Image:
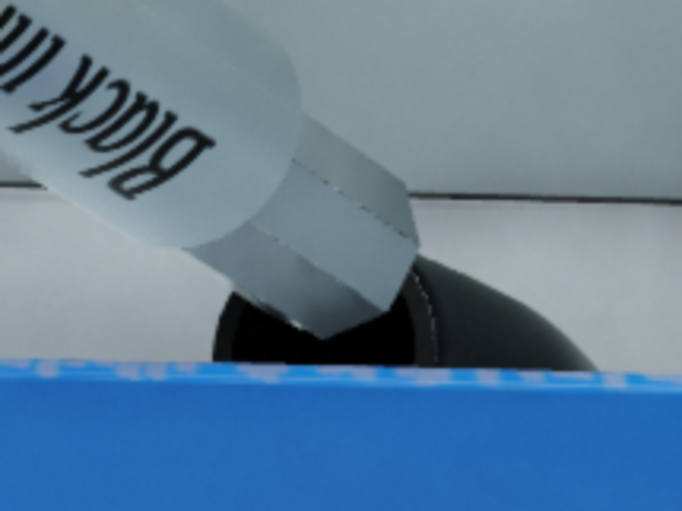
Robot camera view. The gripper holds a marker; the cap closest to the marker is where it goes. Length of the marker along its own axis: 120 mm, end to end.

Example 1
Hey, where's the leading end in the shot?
(336, 248)
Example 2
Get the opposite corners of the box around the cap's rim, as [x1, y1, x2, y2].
[231, 251, 414, 453]
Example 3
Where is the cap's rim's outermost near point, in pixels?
(407, 386)
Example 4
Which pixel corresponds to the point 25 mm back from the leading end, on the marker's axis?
(200, 158)
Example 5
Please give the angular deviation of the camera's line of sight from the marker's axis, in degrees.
33
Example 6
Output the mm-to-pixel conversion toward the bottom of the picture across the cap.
11.6
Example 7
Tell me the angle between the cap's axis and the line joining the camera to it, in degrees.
28
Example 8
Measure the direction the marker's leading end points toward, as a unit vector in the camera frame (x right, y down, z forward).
[0.43, 0.31, 0.85]
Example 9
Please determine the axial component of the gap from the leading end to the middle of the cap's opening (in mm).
3.9
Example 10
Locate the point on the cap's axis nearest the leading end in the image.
(302, 344)
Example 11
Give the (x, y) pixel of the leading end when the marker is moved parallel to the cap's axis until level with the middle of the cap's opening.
(356, 256)
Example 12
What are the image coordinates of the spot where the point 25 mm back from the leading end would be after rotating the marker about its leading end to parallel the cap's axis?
(202, 192)
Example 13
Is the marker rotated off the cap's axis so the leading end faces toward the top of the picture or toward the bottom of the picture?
down
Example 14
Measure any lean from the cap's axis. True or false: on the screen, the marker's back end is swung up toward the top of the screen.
True
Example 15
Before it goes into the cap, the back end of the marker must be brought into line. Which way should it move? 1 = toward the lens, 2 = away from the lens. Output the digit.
1
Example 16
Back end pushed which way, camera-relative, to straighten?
Toward the camera.
